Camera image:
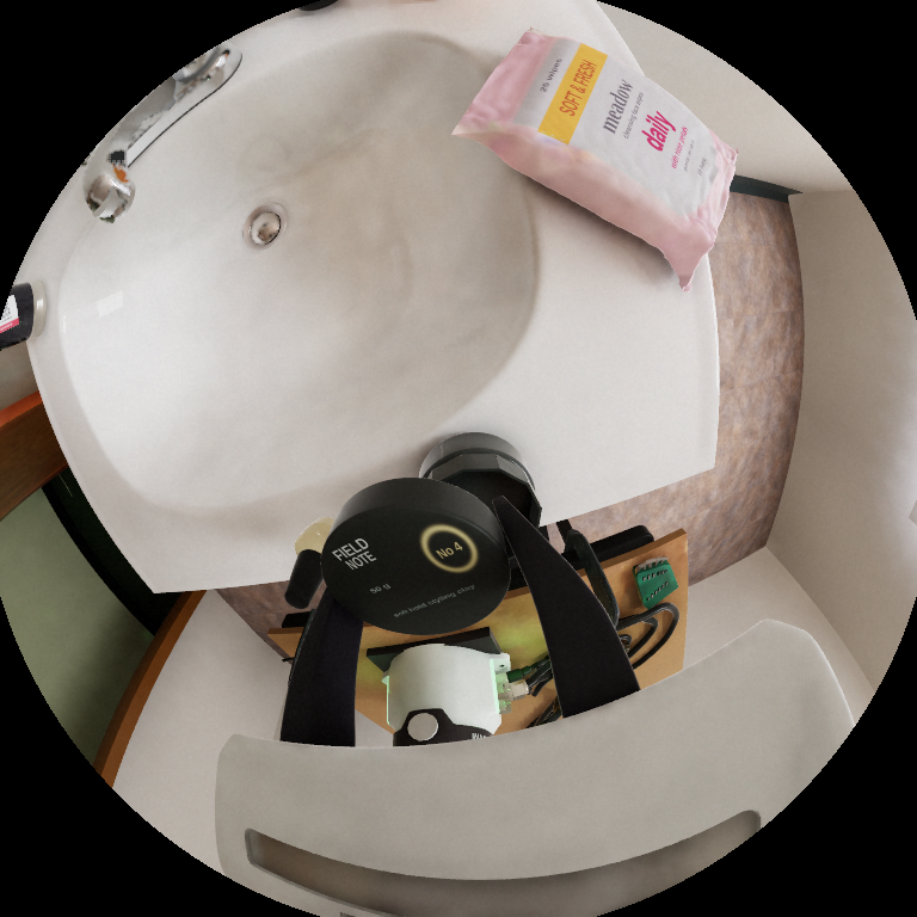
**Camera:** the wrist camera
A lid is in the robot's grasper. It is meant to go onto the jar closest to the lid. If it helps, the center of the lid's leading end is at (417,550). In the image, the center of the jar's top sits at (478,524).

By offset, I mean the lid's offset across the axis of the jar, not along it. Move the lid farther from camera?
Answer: Yes
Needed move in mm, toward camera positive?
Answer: -10 mm
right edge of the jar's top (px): (541,521)
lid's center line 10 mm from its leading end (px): (415,567)
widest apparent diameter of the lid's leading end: 171 px
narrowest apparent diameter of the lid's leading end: 126 px
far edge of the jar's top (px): (476,569)
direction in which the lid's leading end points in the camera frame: [-0.03, -0.45, 0.89]
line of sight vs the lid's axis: 43°
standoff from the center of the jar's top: 30 mm
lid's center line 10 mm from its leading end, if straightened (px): (415,567)
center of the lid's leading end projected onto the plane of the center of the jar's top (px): (421,509)
